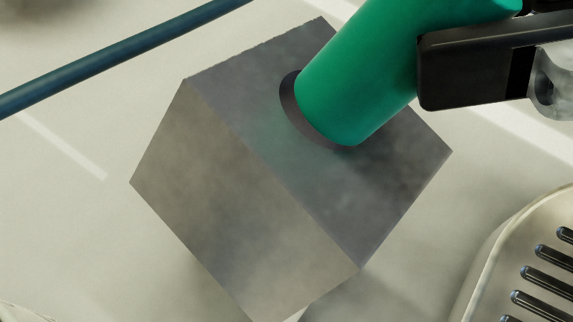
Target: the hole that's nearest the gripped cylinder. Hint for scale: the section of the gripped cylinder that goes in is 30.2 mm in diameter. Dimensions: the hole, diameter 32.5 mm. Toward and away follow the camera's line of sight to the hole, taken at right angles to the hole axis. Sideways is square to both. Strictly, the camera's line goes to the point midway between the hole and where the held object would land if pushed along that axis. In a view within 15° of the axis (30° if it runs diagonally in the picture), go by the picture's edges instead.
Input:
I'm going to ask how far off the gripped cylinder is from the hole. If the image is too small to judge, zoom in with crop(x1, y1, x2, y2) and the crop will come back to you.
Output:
crop(250, 0, 530, 280)
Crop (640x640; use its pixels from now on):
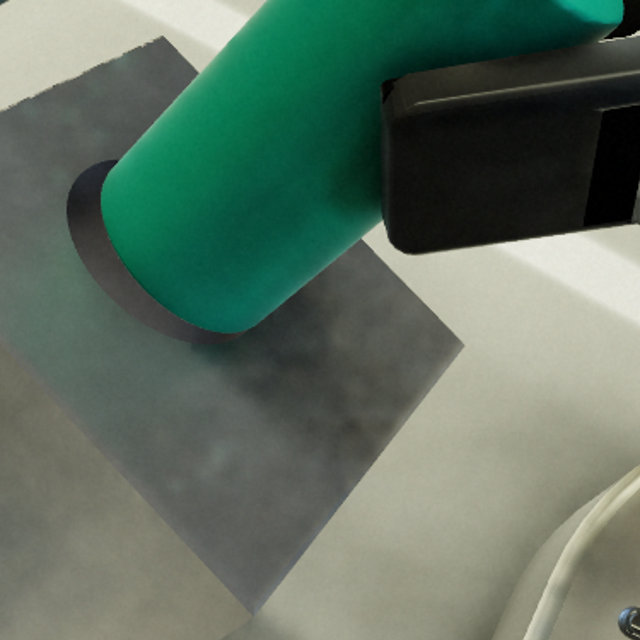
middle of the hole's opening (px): (167,248)
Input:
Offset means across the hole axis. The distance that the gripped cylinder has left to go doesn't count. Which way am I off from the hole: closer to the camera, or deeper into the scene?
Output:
Deeper into the scene.
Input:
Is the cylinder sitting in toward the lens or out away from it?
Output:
out
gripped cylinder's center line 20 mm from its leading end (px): (277,158)
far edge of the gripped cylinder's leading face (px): (222,203)
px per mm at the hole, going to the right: 7.0
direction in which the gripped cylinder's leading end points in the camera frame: [-0.55, 0.51, 0.67]
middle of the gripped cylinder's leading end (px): (185,245)
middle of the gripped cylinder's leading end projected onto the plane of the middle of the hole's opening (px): (180,251)
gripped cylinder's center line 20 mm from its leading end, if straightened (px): (267,153)
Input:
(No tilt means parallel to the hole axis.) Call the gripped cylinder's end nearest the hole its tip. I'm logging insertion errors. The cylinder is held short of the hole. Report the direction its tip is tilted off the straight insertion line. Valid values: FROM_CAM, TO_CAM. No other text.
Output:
TO_CAM
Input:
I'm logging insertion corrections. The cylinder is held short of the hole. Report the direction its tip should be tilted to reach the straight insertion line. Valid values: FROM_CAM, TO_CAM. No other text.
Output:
FROM_CAM
